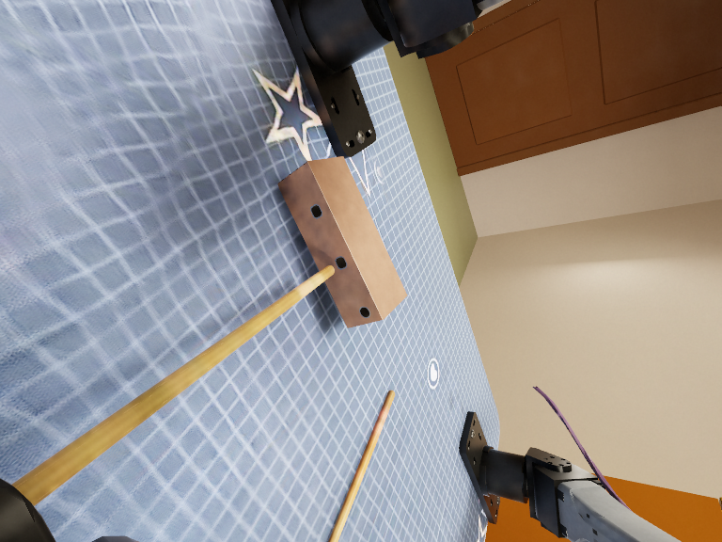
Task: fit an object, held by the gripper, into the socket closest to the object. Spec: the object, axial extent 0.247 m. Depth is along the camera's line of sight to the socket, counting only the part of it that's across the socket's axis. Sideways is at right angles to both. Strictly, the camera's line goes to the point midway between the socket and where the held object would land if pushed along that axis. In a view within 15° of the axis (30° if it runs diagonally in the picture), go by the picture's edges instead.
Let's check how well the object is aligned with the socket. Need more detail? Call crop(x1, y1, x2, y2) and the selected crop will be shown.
crop(270, 200, 370, 300)
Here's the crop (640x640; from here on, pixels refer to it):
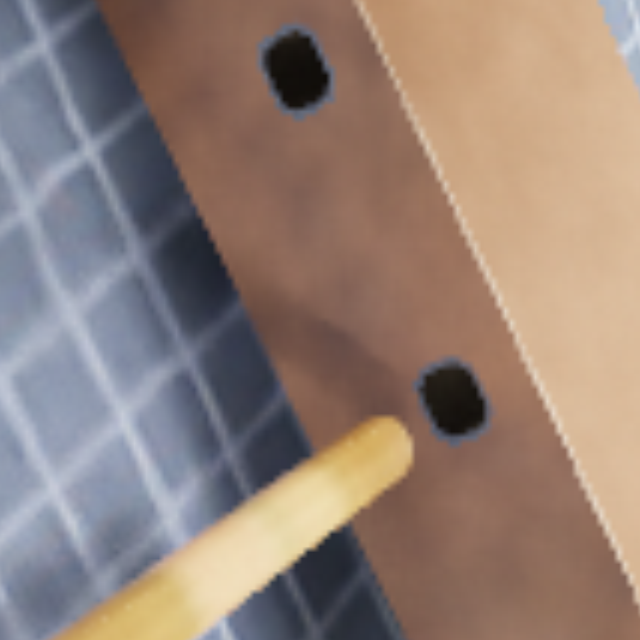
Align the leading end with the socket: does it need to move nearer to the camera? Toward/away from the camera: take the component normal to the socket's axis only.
yes
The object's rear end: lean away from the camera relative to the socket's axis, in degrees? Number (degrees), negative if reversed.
-16
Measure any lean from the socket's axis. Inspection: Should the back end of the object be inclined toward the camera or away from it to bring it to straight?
The back end should be inclined 16° away from the camera.
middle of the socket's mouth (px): (453, 400)
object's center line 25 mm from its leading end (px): (297, 510)
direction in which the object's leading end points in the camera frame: [0.27, -0.26, 0.93]
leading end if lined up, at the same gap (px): (398, 432)
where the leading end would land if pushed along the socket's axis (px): (443, 411)
